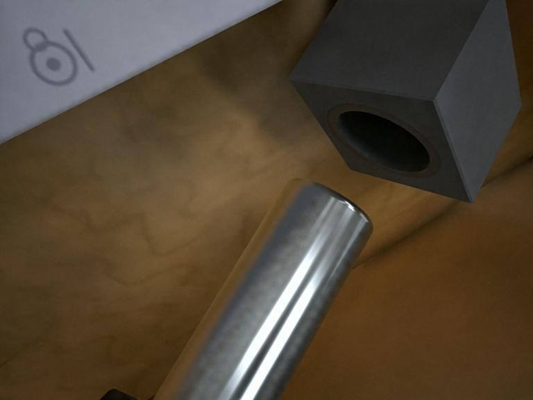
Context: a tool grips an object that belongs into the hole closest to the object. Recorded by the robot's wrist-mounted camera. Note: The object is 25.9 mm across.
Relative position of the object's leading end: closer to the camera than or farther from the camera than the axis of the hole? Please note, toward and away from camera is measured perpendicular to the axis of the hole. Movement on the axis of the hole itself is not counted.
farther
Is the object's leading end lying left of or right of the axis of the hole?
left
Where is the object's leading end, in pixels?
(331, 202)
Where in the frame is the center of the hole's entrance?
(381, 143)
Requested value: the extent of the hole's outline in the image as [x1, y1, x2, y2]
[336, 111, 429, 171]
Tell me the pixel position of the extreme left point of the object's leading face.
(289, 178)
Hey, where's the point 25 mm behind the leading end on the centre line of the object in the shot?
(283, 285)
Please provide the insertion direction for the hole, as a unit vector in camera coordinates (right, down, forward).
[0.51, -0.83, 0.21]
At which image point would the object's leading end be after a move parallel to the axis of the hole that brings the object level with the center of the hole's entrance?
(366, 141)
